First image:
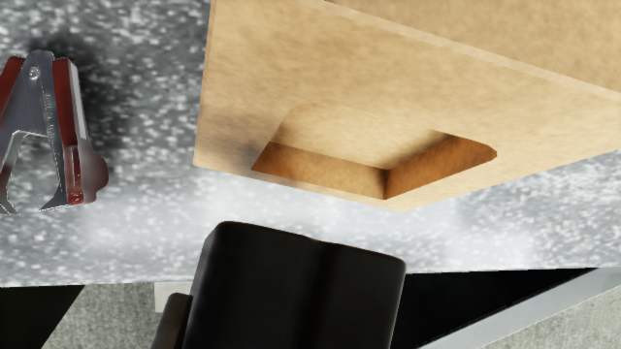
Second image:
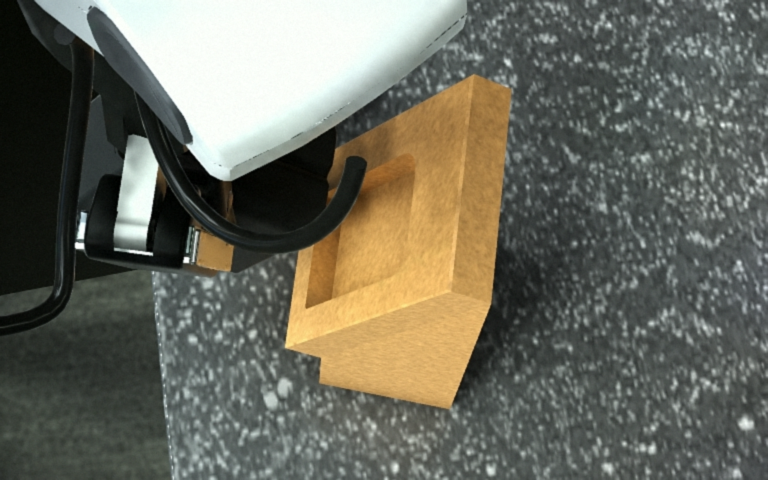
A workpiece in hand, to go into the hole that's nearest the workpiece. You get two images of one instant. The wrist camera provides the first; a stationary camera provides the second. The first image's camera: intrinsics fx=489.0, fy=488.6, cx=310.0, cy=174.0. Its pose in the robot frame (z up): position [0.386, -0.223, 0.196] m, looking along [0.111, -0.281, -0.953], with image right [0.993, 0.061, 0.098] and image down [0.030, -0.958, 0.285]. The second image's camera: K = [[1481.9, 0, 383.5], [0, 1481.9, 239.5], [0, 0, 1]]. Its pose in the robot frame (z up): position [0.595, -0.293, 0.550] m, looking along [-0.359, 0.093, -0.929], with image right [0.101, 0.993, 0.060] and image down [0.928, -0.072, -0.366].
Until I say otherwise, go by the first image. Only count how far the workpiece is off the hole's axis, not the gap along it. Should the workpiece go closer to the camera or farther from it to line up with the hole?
Closer

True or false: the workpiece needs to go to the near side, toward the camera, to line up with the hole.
True

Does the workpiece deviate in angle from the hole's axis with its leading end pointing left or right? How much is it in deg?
right, 1.5°

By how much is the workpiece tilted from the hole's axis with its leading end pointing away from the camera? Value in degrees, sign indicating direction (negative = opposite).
-0.7

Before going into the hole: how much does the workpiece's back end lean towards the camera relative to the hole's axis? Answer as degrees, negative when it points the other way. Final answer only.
-0.7

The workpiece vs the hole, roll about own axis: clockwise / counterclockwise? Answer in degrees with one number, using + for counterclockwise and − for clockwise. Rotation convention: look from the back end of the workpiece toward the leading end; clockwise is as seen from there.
-0.1

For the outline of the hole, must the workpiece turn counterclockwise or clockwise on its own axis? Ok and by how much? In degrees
counterclockwise, 0.1°

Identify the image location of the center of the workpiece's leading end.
[291, 245]

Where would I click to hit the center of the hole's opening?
[354, 162]

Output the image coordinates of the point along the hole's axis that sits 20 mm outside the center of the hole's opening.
[341, 242]

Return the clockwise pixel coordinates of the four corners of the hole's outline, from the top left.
[300, 93], [515, 151], [384, 200], [250, 169]

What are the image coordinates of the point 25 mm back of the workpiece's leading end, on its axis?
[271, 344]

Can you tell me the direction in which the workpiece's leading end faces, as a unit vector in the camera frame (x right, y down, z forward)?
[0.19, -0.95, 0.23]

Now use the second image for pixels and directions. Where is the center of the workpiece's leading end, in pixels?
[288, 199]

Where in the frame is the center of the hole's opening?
[359, 231]

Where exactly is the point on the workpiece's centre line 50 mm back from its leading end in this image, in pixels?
[155, 153]

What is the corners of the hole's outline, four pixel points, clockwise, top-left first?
[320, 195], [418, 146], [403, 272], [304, 309]

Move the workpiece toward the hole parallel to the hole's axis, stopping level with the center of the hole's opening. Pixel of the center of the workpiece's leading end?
[341, 216]

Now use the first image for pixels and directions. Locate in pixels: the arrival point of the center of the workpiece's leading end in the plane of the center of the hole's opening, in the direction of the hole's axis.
[305, 166]

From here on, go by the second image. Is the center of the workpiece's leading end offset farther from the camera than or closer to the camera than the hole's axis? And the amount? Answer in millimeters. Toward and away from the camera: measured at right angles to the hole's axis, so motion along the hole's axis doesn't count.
farther, 16.4 mm
